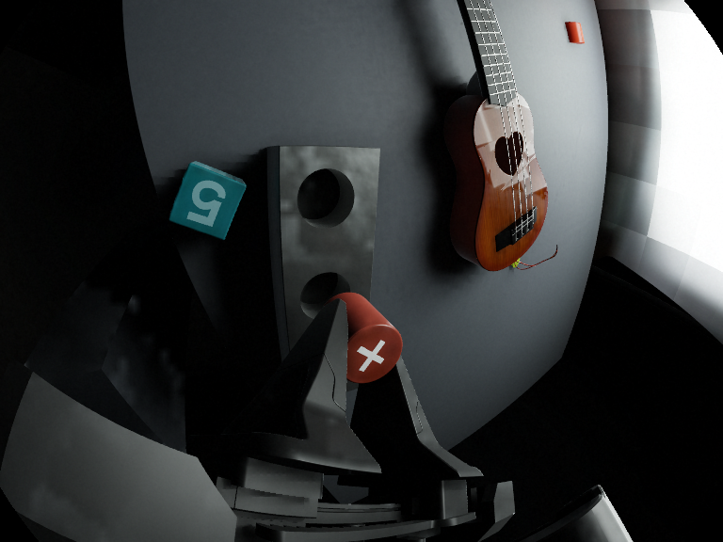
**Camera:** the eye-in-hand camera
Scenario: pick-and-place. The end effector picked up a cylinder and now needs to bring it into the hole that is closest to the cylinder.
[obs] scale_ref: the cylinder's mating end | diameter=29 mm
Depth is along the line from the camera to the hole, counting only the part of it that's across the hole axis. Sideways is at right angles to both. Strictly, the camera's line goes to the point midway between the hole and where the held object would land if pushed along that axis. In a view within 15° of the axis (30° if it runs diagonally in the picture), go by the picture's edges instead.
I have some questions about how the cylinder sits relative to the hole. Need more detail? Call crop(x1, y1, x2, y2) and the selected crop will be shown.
crop(280, 230, 430, 380)
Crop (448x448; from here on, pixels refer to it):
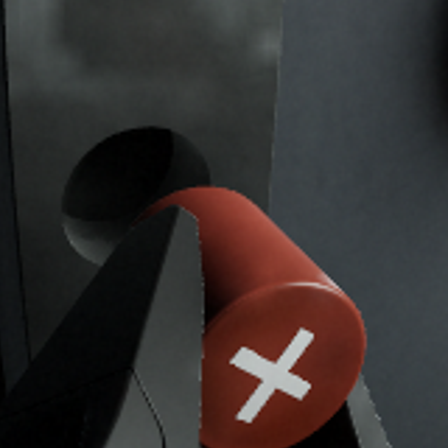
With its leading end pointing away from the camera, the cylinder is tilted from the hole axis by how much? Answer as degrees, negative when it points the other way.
4
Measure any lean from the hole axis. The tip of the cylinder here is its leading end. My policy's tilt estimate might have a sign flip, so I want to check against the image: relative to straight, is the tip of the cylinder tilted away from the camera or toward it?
The tip is tilted away from the camera.
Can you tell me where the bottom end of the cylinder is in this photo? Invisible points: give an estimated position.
x=192, y=266
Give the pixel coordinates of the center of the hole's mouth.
x=138, y=201
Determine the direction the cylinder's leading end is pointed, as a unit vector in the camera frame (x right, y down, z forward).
[-0.42, -0.32, 0.85]
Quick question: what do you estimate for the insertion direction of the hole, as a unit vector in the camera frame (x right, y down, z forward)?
[-0.44, -0.38, 0.81]
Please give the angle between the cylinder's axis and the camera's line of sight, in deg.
36 degrees
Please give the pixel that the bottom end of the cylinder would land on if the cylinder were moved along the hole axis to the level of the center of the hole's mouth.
x=141, y=199
